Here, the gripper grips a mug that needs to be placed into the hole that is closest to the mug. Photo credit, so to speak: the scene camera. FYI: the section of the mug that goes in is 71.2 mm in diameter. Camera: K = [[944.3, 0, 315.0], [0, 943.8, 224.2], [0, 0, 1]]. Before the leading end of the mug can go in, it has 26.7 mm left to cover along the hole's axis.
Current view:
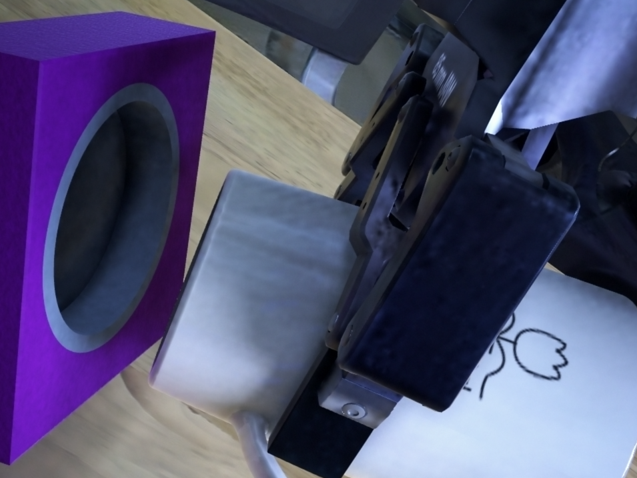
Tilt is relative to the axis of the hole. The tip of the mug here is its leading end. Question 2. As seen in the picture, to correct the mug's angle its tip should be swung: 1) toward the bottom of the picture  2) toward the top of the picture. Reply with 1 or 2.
1
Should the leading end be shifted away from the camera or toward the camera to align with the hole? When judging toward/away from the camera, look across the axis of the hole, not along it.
Away
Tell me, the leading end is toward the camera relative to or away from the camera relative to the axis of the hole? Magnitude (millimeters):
Toward, 2.0 mm
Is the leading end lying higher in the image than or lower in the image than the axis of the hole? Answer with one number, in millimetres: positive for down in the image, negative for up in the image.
10.6
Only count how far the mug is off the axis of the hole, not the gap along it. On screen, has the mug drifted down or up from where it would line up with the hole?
Down
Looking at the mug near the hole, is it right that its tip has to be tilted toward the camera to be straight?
No
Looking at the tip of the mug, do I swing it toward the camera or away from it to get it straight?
Away
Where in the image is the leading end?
[188, 274]
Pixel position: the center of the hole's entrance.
[119, 219]
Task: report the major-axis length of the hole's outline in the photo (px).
242 px
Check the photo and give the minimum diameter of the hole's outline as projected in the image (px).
102 px
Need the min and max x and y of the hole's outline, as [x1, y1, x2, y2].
[54, 101, 172, 335]
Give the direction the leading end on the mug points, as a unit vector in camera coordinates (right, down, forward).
[-0.92, -0.36, -0.12]
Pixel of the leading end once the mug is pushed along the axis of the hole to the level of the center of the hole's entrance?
[107, 252]
